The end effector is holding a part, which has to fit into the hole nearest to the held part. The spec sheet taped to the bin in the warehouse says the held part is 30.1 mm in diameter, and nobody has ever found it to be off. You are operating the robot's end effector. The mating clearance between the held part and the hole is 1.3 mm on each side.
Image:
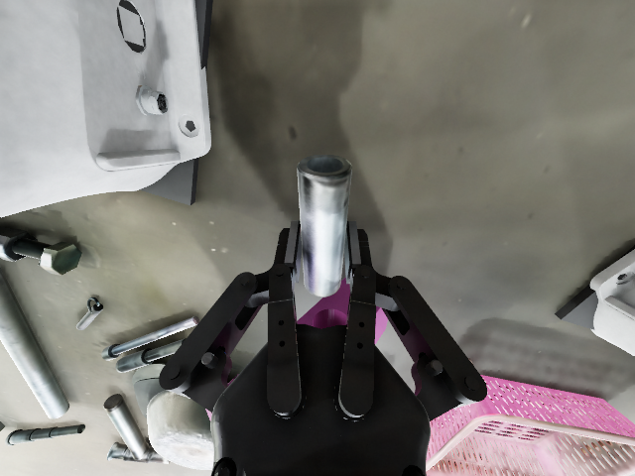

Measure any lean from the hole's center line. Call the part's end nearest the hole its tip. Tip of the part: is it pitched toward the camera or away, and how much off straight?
Away, 12°

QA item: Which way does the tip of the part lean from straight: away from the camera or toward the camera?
The tip leans 12° away from the camera.

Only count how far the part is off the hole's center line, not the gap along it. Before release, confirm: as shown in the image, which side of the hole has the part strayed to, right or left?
Left

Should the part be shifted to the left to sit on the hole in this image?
No

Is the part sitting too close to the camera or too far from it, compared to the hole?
Too far

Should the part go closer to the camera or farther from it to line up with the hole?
Closer

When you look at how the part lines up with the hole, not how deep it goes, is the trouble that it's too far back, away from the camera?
Yes
